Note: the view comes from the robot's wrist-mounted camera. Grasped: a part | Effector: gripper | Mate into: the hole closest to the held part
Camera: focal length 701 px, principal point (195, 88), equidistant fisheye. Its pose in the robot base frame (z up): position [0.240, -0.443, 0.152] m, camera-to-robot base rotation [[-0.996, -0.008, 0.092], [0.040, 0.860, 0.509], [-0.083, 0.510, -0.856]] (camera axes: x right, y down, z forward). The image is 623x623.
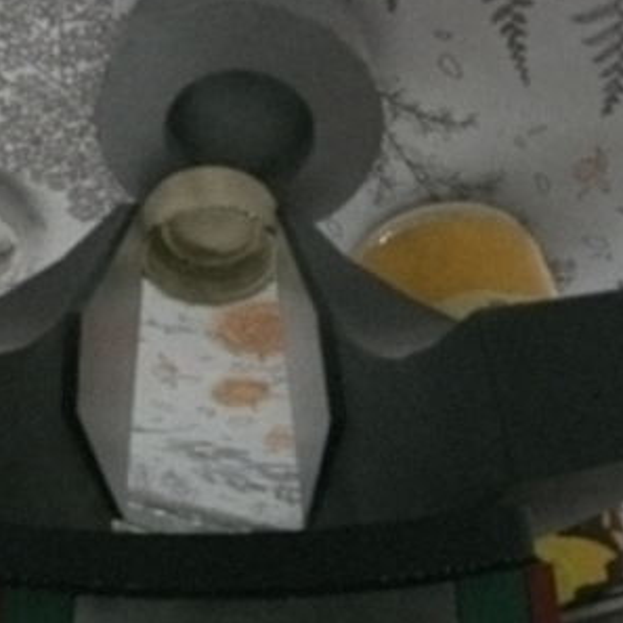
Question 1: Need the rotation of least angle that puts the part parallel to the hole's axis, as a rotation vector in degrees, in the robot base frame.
[0, 3, 0]
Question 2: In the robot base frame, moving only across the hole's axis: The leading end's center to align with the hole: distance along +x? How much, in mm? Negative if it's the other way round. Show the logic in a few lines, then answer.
Move right ≈ 4.6 mm, along [-1.00, 0.08, 0.00]
Move to the far side ≈ -19.4 mm, along [0.08, 1.00, 0.00]
x: 4.6 × -1.0 + -19.4 × 0.08 = -6.2 mm
Answer: -6.2
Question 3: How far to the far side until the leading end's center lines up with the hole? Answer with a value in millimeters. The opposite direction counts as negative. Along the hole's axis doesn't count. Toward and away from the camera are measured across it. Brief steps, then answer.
Leading end at (211, 219), hole at (238, 136)
Gap along the axis ≈ 5.5 mm
Pushed straight in, it lands at (212, 203)
Its miss has a component of 69.2 px to the far side
Scale that way ≈ 3.57 px/mm
Offset = 69.2 / 3.57 = 19.4 mm
Answer: -19.4
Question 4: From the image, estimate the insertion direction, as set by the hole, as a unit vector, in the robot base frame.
[0.00, 0.00, -1.00]
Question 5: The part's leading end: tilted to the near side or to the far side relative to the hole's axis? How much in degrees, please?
0°
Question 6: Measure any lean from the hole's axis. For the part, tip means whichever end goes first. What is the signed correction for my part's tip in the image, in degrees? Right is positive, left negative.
3°
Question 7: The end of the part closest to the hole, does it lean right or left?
It leans left.
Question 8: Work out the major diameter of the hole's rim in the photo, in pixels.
152
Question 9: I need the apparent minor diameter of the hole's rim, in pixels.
125
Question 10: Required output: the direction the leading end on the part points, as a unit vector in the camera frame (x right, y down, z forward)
[0.03, -0.51, 0.86]
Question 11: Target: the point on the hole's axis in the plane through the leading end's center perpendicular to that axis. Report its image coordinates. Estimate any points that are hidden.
(237, 151)
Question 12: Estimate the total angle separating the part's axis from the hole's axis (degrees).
3
